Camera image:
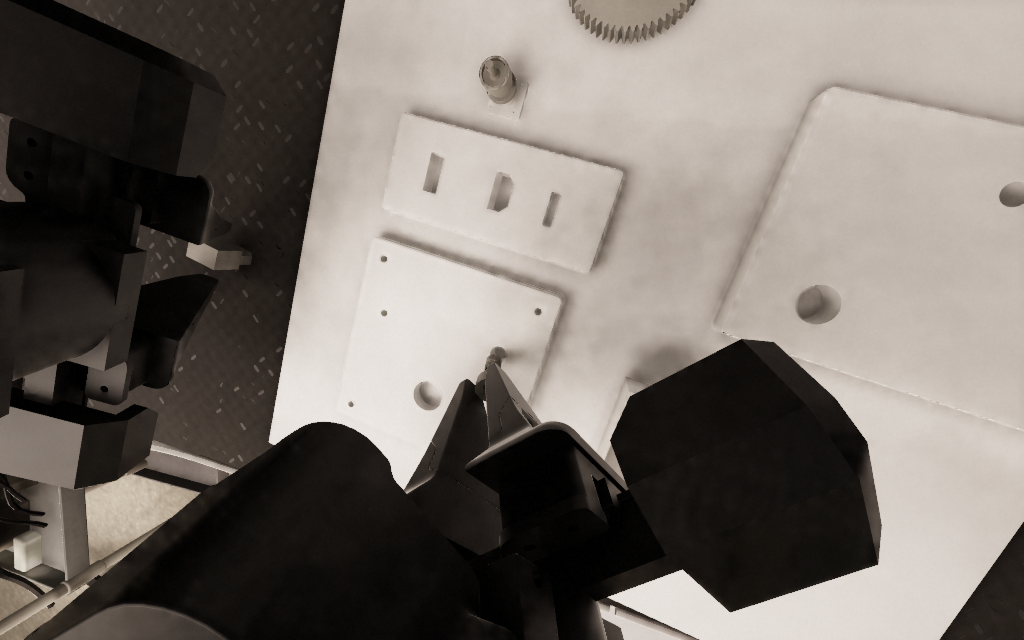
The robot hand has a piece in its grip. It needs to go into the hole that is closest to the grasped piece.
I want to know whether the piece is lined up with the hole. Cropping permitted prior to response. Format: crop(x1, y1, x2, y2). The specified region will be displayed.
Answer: crop(440, 310, 540, 410)
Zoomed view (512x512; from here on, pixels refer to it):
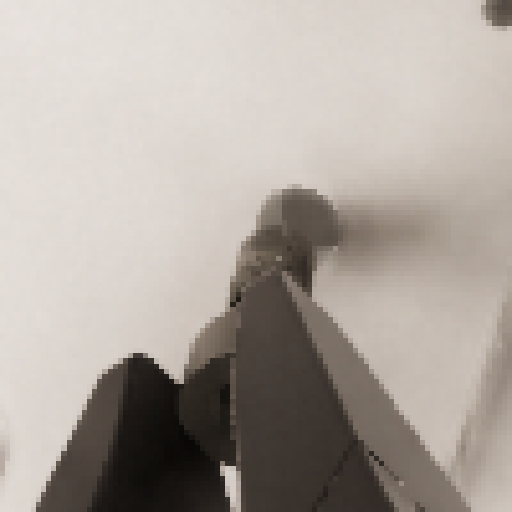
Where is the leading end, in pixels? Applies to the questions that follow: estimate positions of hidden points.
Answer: (277, 258)
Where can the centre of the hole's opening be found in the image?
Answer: (298, 229)
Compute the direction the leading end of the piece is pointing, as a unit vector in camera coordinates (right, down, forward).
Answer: [0.05, -0.39, 0.92]
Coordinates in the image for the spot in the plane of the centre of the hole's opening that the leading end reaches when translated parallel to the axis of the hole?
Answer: (286, 249)
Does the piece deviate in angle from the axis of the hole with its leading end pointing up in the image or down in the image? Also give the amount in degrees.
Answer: Unclear from this view: probably between 37° up and 7° down. I'd look again from closer, or from another side.
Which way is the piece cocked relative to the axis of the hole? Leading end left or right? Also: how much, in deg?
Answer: Unclear from this view: somewhere between 31° left and 13° right. I'd look again from closer, or from another side.
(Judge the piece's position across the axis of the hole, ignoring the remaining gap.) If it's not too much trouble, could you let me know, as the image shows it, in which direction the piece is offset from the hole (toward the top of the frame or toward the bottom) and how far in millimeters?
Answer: Toward the bottom of the frame, 2 mm
